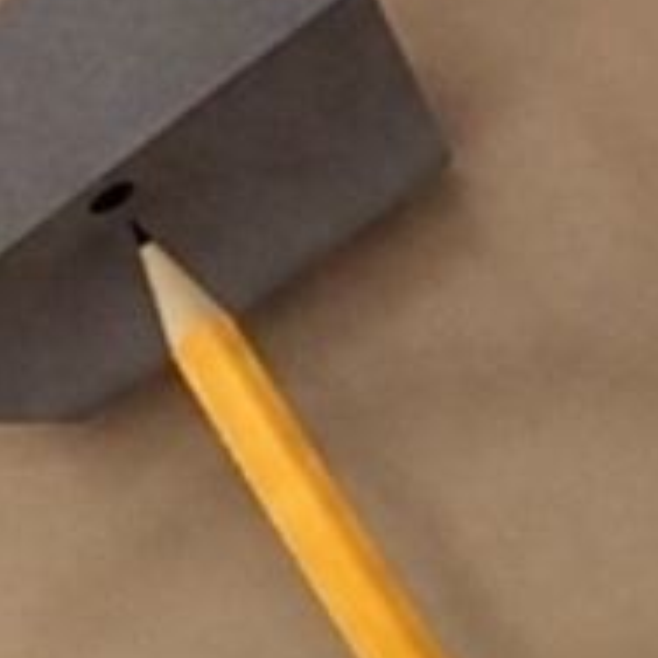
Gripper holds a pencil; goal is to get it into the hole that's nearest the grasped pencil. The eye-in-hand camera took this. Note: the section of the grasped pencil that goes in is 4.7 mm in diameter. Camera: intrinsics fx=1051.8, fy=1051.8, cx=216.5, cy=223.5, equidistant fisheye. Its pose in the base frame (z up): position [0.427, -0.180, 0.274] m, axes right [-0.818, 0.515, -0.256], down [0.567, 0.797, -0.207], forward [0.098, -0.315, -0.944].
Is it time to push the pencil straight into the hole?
No. Shift the pencil 0.5 mm to the left and 3.4 mm toward the viewer. Then slide it straight in.
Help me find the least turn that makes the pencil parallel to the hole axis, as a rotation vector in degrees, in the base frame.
[0, 0, 0]
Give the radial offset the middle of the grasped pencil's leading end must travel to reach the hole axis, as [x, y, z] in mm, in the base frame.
[-0.1, 0.0, 3.5]
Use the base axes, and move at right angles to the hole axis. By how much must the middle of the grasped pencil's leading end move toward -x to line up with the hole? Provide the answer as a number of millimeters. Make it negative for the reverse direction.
+0.1
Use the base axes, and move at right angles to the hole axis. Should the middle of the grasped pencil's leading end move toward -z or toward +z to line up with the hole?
+z
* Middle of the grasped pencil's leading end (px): [130, 218]
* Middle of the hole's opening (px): [112, 197]
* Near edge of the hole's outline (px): [107, 188]
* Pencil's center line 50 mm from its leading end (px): [367, 604]
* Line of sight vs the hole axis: 67°
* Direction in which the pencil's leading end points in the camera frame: [-0.51, -0.80, 0.32]
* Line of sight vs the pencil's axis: 69°
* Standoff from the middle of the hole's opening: 1.9 mm
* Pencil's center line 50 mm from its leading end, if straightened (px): [370, 602]
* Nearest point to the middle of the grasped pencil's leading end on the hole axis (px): [120, 211]
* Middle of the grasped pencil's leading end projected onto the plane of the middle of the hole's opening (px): [122, 205]
